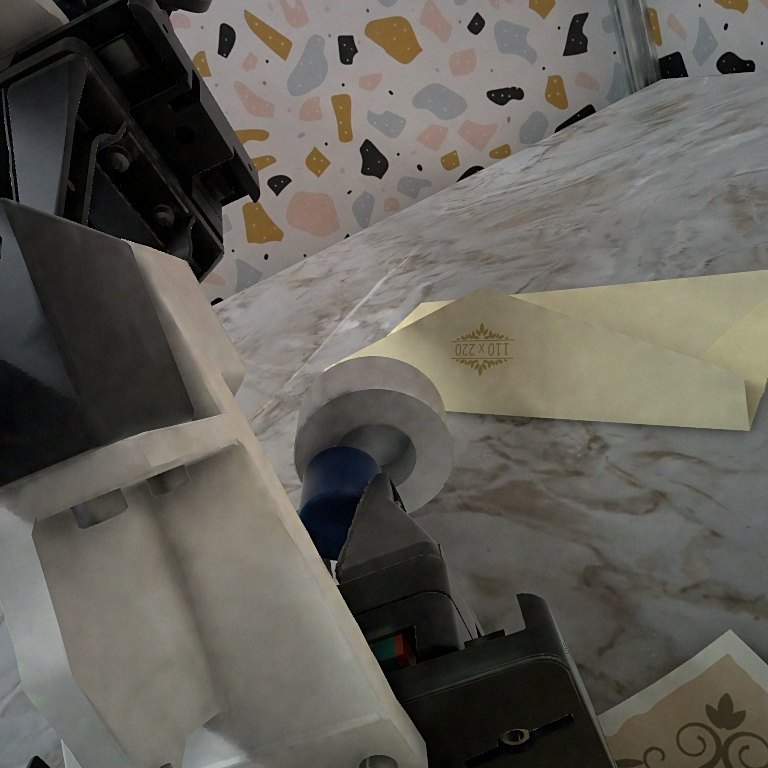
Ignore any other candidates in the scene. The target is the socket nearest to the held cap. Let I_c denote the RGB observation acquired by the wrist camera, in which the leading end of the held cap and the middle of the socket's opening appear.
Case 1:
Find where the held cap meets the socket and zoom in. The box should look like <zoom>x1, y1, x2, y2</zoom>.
<zoom>220, 350, 450, 580</zoom>
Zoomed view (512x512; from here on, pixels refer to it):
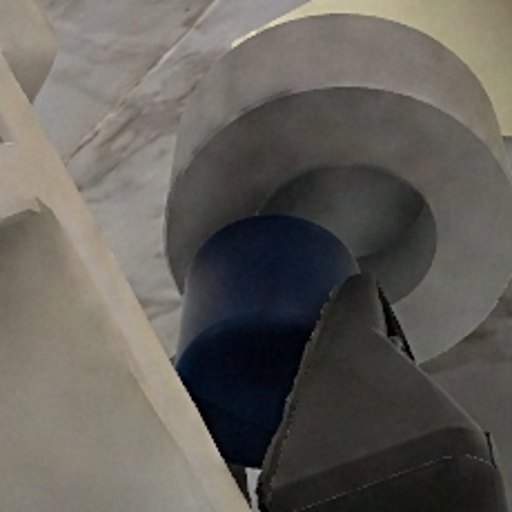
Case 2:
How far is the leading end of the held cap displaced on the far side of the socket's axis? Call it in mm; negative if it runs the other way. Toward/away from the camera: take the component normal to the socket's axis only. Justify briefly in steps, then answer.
Leading end at (273, 288), socket at (343, 241)
Gap along the axis ≈ 0.9 mm
Pushed straight in, it lands at (273, 284)
Its miss has a component of 40.9 px away from the camera
Scale that way ≈ 5.57 px/mm
Offset = 40.9 / 5.57 = 7.3 mm
So: 7.3
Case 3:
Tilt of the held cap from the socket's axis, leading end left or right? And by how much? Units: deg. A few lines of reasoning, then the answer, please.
Leading end at (273, 288)
20 mm back along its center line: (270, 374)
If it were straight, that would be at (272, 377)
The difference has a component of 1.4 px left
At about 7.42 px/mm, that's 1.4 / 7.42 = 0.2 mm
Its rear end leans asin(0.2 / 20) = 1° that way, so its leading end points right
So: 1° right
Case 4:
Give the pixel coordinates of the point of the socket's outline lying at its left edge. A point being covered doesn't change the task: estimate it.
(249, 244)
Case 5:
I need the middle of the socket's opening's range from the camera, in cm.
20.2 cm
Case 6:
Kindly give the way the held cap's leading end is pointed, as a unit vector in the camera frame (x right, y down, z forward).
[-0.04, -0.44, 0.90]
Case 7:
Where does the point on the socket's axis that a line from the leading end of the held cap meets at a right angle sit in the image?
(343, 245)
